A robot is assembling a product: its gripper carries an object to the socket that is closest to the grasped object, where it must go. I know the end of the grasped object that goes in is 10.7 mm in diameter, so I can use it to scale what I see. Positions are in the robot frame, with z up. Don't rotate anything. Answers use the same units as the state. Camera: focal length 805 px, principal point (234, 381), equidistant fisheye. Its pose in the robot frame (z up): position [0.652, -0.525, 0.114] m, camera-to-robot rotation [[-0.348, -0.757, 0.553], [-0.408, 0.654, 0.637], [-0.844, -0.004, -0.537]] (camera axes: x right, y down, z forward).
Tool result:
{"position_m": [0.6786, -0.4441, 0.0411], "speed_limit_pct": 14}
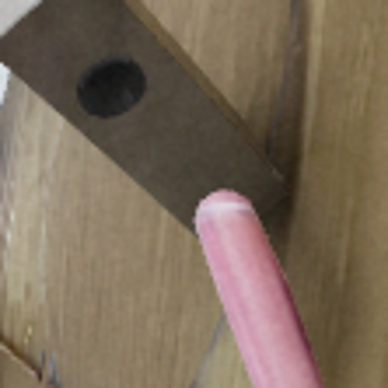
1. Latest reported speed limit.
14%
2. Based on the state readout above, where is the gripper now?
[0.6786, -0.4441, 0.0411]
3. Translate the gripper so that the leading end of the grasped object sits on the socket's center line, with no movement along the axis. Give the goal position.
[0.6786, -0.4450, 0.0529]
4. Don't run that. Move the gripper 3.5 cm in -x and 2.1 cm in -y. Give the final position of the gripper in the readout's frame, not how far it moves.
[0.6436, -0.4651, 0.0411]
